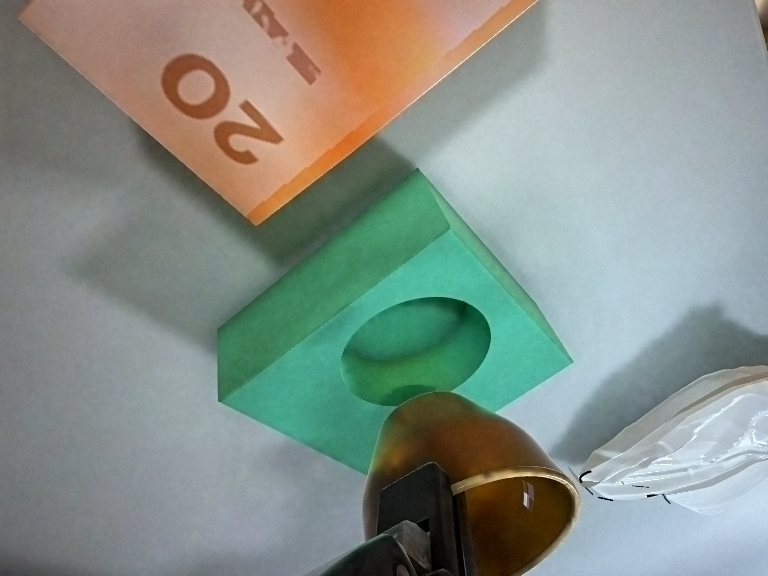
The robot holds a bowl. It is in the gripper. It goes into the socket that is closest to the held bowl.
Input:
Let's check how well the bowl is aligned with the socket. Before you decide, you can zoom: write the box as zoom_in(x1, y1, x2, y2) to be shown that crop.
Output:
zoom_in(130, 166, 540, 576)
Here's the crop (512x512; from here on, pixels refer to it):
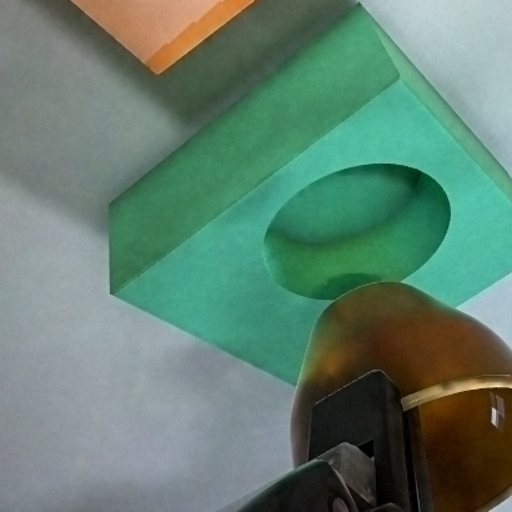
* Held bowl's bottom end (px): (367, 321)
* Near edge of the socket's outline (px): (336, 171)
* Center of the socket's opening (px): (358, 237)
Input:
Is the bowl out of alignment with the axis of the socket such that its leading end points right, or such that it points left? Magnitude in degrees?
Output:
5° left
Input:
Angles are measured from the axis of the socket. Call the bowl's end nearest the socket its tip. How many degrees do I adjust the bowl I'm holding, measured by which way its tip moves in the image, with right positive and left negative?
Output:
5°
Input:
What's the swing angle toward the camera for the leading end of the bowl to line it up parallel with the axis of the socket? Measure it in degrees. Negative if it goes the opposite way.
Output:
2
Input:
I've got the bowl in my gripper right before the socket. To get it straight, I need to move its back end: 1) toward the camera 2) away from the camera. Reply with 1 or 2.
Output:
2
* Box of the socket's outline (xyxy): [263, 163, 450, 299]
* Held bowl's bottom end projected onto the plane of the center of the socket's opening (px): (340, 242)
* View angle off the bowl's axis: 54°
